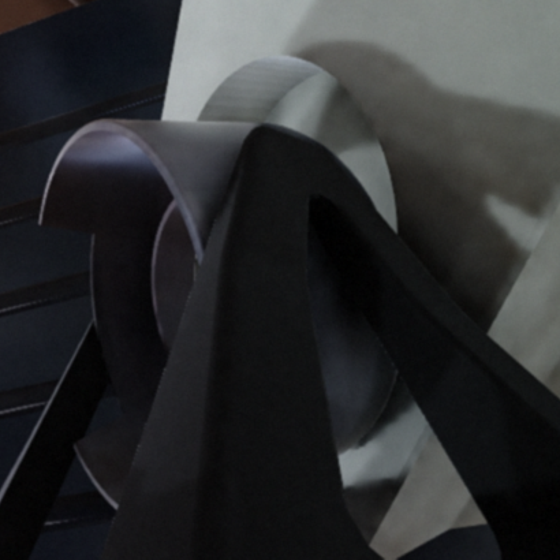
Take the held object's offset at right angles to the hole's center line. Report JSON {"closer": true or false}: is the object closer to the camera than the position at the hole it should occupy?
{"closer": true}

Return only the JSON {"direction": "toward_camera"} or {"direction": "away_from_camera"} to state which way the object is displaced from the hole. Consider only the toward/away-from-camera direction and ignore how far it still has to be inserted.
{"direction": "toward_camera"}

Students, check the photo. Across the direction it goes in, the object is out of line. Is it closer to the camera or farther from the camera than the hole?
Closer

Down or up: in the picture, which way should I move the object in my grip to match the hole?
up

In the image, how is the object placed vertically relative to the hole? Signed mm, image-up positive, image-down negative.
-13.8 mm

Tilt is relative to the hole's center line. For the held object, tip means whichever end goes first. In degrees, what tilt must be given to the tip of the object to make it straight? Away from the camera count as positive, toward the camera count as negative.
-4°

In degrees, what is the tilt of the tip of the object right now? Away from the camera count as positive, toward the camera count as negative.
+4°

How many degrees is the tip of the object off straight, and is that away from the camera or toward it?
4°, away from the camera
